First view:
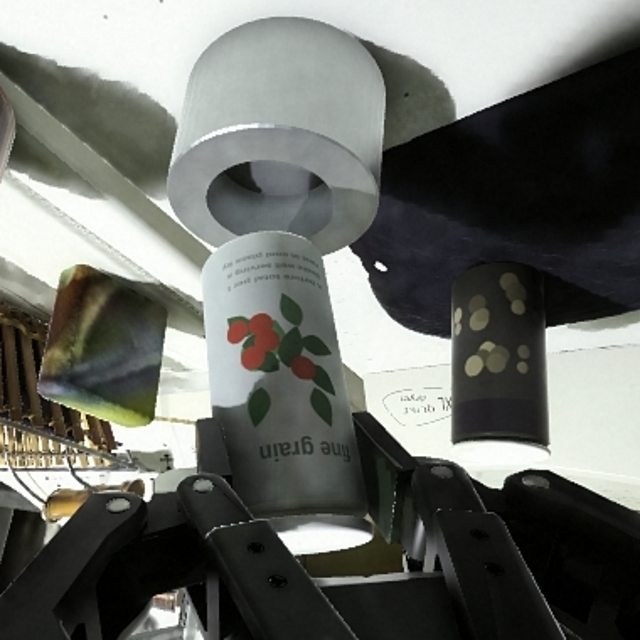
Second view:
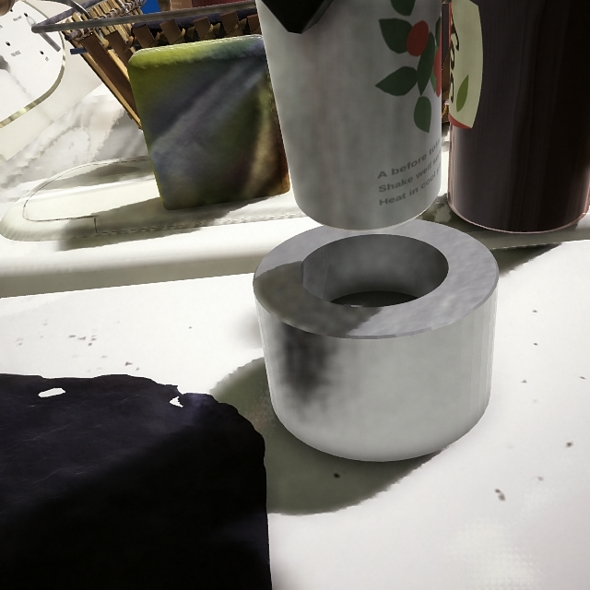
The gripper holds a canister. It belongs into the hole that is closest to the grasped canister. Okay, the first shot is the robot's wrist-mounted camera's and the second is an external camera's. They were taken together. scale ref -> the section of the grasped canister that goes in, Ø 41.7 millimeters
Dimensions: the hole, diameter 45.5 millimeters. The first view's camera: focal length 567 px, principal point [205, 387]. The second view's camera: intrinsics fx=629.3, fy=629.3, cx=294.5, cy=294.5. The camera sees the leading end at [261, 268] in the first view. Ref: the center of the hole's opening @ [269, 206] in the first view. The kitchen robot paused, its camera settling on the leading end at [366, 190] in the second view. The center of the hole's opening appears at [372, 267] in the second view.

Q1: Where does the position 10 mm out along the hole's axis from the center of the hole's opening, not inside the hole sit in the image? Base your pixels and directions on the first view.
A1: [266, 229]
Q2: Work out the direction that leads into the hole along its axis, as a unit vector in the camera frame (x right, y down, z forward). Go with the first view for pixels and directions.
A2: [0.15, -0.94, 0.32]
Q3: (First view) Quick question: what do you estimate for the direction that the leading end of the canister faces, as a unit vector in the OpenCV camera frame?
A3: [-0.05, -0.91, 0.41]
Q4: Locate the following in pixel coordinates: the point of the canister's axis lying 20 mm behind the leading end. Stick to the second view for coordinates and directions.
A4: [361, 127]
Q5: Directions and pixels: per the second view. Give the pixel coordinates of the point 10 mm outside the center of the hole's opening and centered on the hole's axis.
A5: [370, 237]
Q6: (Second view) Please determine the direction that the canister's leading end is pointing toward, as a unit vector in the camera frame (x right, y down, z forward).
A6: [0.15, 0.71, 0.68]
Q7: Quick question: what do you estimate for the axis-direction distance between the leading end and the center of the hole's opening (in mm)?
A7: 25.1
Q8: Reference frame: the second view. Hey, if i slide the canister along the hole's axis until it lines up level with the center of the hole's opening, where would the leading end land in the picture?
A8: [370, 267]
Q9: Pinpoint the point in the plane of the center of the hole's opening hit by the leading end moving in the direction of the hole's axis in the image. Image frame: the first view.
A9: [270, 206]
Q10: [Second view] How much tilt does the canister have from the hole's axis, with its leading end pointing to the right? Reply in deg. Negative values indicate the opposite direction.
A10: 2
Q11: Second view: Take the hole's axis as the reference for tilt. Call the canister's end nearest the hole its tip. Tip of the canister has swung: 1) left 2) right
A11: 2
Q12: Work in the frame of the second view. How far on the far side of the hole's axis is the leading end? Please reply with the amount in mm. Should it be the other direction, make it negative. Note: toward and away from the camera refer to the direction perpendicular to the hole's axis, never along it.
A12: 0.0
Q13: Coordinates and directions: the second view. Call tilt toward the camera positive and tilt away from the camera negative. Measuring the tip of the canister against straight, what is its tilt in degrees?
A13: -13°
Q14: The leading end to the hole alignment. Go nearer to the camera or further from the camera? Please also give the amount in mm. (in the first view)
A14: 0.4 mm nearer
